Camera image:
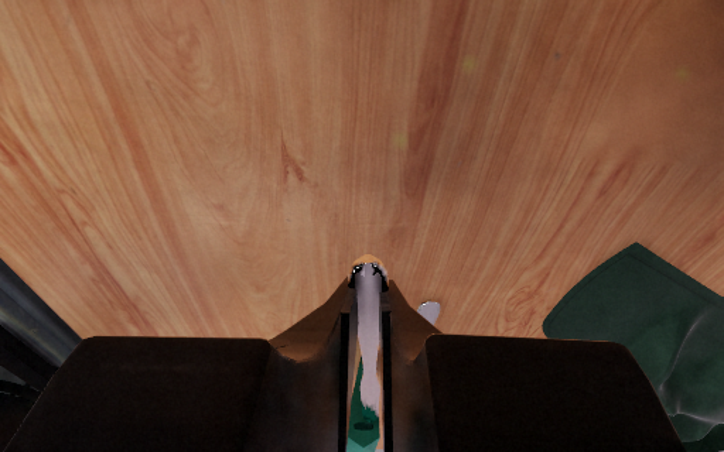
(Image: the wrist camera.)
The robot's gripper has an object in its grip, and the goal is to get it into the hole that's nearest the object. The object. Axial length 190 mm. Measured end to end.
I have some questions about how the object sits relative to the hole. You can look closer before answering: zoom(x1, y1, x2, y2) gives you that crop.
zoom(300, 302, 450, 452)
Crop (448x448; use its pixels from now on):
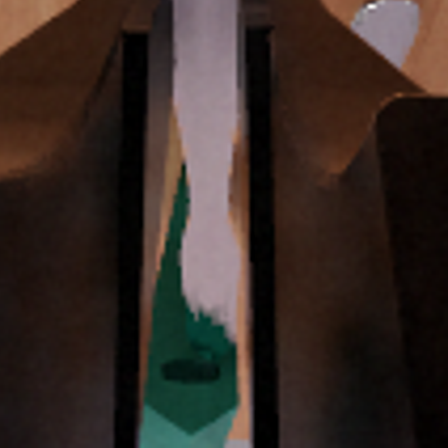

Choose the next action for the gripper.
Tilt the object's back end 5 degrees right and 3 degrees away from the camera, pivoting on its leading end. Move the object 0.0042 m left and 0.0034 m toward the camera. Then push it straight in.

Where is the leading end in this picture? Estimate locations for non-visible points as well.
[211, 358]

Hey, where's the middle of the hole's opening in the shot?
[190, 371]

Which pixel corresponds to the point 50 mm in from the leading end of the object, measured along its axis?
[211, 289]

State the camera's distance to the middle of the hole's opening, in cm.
29.1 cm

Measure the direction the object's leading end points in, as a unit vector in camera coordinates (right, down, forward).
[0.02, 0.70, 0.71]

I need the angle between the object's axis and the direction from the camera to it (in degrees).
15 degrees

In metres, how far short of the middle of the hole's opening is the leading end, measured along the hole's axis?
Unclear at this size: roughly 0.0000 to 0.0300 m. A closer look would settle it.

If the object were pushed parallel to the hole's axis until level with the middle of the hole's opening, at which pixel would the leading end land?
[210, 362]
